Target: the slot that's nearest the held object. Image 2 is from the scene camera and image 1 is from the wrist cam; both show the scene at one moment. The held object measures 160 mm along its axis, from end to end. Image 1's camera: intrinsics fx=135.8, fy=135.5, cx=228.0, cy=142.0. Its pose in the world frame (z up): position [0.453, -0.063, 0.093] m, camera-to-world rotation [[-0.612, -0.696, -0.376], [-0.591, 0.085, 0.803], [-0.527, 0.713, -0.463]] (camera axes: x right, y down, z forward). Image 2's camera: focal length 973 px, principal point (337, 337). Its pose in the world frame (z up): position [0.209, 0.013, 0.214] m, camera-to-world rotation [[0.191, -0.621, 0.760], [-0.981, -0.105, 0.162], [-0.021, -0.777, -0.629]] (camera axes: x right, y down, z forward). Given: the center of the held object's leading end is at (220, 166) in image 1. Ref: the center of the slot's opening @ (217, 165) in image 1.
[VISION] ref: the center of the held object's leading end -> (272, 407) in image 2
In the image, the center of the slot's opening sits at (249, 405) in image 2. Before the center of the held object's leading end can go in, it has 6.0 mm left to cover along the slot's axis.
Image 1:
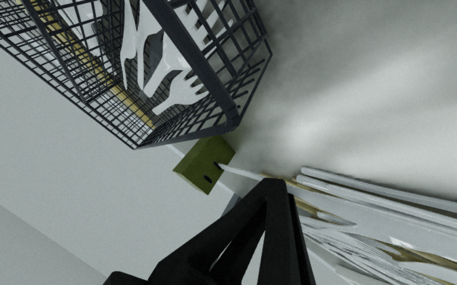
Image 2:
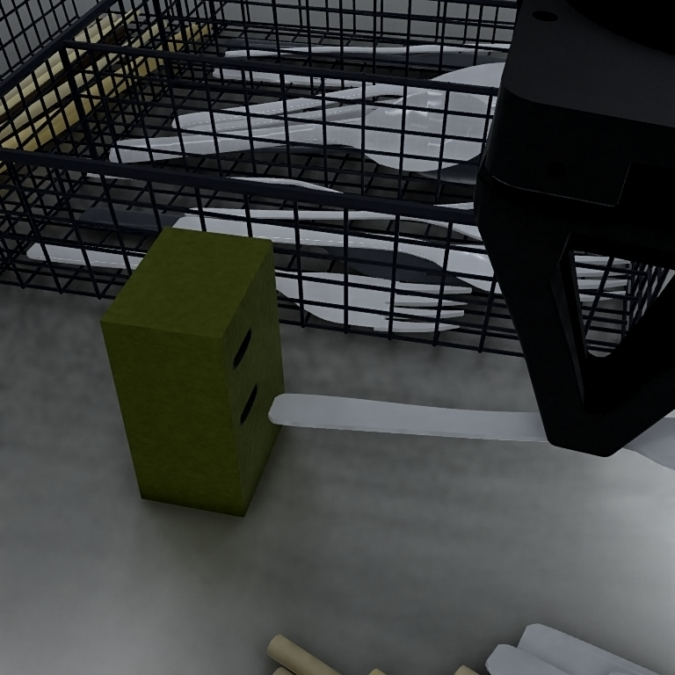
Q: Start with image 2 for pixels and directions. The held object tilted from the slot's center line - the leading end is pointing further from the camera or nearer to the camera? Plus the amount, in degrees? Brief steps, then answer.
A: If it were straight, the held object would be seen about 75° from end-on
It's seen about 70° from end-on
Its rear end leans 75 - 70 = 5° nearer to the camera, so its leading end points further from the camera
Answer: 5° further
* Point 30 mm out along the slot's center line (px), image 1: (234, 168)
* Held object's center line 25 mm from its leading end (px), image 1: (233, 170)
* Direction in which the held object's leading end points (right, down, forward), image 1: [-0.56, -0.04, 0.83]
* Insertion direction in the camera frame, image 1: [-0.62, 0.05, 0.78]
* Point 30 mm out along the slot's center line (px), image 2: (364, 423)
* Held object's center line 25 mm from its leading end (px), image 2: (367, 414)
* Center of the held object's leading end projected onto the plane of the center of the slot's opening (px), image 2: (249, 403)
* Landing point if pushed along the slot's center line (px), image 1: (217, 165)
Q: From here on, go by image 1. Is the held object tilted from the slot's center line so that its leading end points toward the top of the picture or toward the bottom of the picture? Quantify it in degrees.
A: 6° up
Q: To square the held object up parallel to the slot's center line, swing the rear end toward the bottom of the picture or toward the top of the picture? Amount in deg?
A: 6° up
